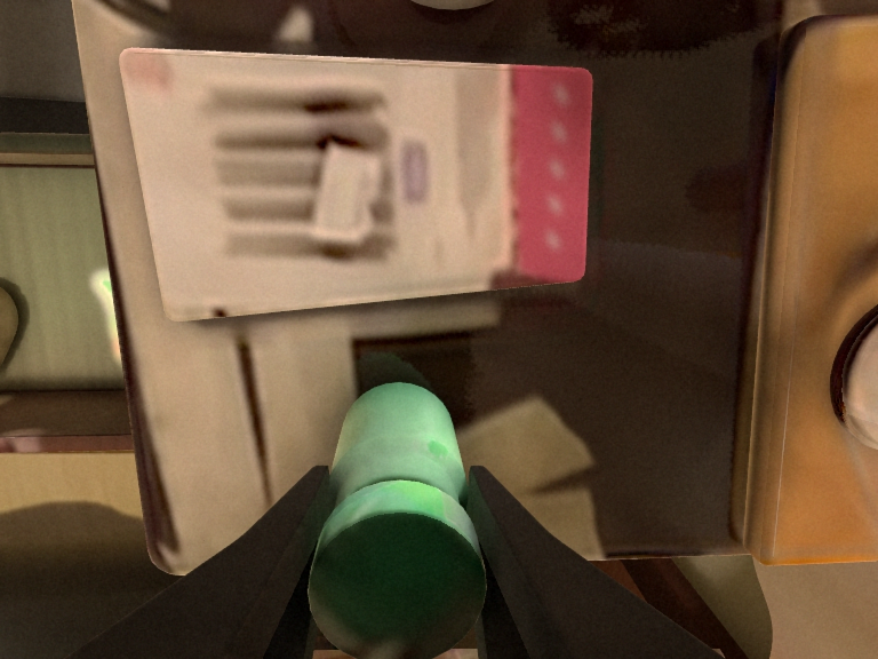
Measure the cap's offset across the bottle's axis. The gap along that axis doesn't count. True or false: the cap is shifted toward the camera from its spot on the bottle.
False
